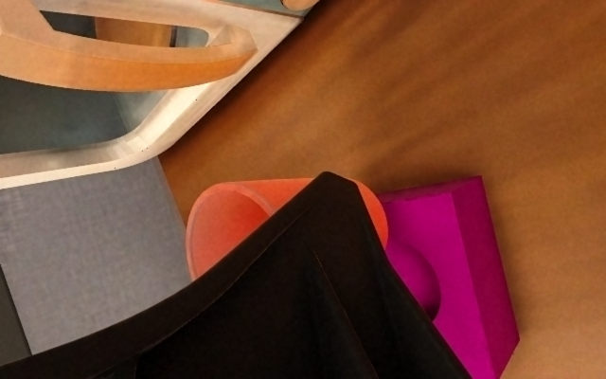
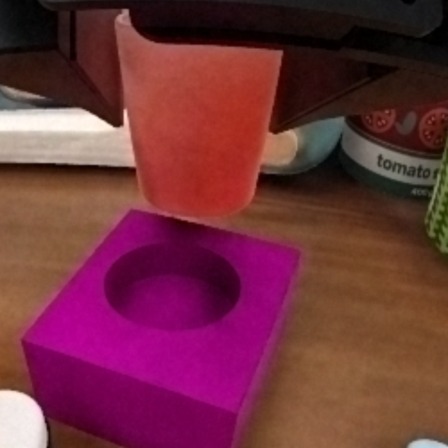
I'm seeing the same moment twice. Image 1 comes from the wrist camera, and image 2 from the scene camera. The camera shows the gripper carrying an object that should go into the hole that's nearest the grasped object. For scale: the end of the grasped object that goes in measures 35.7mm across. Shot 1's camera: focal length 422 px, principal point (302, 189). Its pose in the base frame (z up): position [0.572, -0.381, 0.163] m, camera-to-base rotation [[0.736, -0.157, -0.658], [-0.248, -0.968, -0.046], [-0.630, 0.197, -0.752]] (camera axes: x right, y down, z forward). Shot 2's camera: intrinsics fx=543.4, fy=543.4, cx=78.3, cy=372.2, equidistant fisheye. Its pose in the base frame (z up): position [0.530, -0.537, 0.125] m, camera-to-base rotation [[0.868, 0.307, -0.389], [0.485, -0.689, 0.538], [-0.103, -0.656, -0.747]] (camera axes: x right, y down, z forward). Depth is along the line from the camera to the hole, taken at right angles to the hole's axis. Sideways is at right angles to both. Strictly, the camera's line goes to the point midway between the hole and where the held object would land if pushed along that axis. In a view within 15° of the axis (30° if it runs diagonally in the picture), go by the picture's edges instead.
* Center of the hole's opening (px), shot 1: (391, 285)
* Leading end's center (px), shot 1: (348, 223)
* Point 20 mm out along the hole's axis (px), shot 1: (363, 307)
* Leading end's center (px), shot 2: (196, 193)
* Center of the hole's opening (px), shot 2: (172, 282)
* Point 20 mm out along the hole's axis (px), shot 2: (172, 219)
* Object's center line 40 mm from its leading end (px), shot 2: (199, 61)
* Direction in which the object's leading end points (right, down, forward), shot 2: [0.09, 0.69, 0.72]
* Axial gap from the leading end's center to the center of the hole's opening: 0.012 m
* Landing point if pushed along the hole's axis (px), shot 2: (195, 228)
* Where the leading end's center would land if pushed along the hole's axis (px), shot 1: (366, 215)
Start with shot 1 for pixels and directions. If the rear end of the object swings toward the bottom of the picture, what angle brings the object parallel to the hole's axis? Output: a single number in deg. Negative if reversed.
2
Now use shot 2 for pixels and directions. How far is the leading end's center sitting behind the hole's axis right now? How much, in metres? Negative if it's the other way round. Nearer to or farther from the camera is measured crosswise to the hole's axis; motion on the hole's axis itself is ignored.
0.026
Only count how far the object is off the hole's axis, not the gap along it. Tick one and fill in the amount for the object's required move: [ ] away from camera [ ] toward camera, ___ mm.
Toward camera, 26 mm
